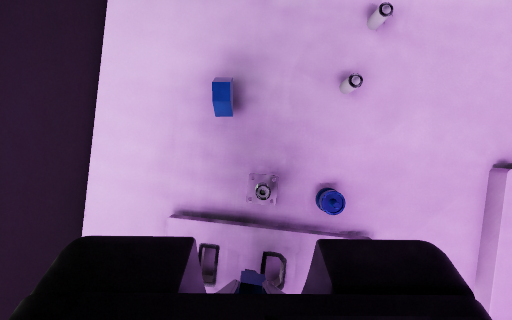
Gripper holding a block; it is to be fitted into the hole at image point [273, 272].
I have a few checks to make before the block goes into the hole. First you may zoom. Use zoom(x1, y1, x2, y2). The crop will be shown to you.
zoom(200, 200, 320, 320)
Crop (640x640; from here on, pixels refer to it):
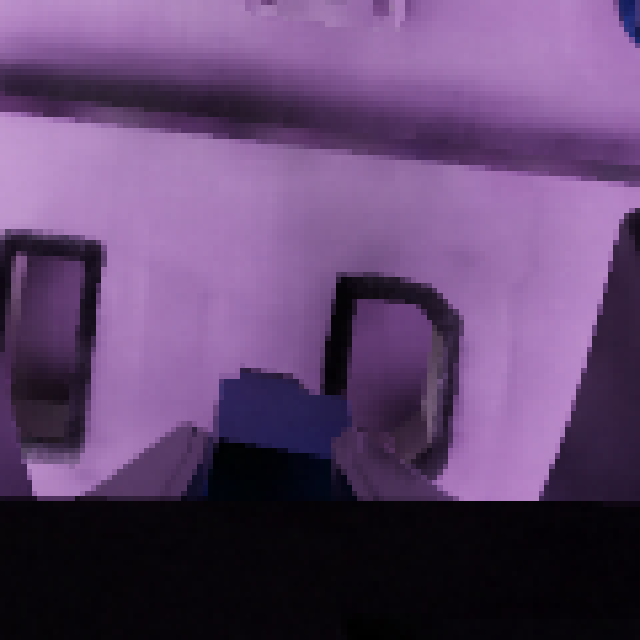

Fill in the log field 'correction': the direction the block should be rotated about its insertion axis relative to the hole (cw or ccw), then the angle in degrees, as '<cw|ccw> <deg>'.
ccw 4

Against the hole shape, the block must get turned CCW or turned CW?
CCW

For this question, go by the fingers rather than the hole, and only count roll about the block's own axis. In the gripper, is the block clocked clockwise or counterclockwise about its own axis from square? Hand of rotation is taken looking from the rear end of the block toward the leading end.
Clockwise

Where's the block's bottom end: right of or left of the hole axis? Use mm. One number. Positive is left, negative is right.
13.4

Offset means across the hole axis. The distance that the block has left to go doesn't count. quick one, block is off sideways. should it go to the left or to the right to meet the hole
to the right

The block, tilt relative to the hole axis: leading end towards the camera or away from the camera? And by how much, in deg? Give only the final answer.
Away, 2°
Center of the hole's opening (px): [392, 388]
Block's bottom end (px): [264, 457]
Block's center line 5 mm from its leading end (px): [264, 476]
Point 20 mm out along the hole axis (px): [405, 467]
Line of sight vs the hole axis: 20°
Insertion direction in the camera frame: [-0.01, -0.02, 1.00]
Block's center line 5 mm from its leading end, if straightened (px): [263, 478]
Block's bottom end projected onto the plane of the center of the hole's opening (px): [265, 410]
